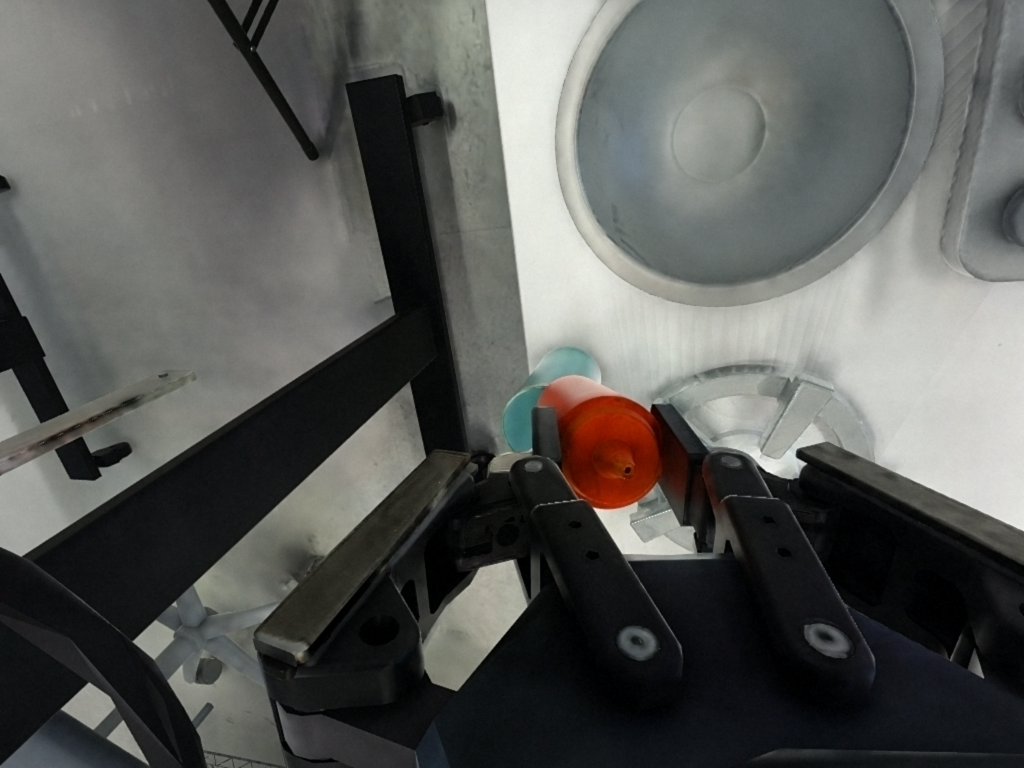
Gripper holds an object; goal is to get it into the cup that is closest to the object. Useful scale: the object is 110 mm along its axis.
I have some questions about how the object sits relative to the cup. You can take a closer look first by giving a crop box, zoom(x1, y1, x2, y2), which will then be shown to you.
zoom(340, 190, 830, 680)
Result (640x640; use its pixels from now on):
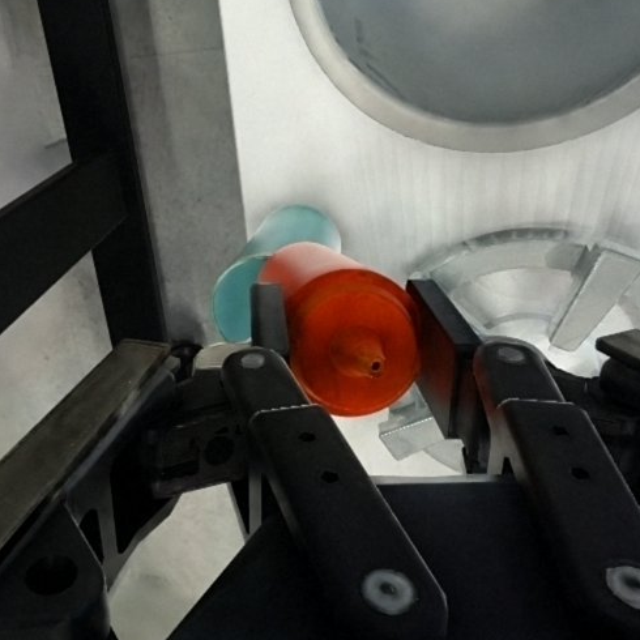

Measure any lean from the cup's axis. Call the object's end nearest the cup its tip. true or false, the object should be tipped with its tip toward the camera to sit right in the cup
true

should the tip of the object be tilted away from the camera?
no

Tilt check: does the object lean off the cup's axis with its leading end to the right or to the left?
left

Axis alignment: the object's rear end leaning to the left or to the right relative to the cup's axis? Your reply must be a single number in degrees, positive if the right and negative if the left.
+9

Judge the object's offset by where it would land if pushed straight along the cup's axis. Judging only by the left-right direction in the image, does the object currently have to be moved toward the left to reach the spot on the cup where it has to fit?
Yes

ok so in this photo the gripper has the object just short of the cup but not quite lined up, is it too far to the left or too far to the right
too far to the right

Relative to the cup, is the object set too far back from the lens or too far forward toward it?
Too far forward toward the lens, 19 mm.
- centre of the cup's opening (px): (270, 313)
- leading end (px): (304, 289)
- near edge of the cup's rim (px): (288, 263)
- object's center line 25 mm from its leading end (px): (314, 301)
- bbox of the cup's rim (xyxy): [213, 259, 330, 363]
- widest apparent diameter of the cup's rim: 119 px
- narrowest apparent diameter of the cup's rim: 101 px
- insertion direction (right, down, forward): [0.26, -0.41, 0.88]
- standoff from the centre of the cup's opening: 9 mm
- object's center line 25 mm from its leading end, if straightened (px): (292, 325)
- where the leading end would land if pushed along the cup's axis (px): (308, 279)
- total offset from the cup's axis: 21 mm
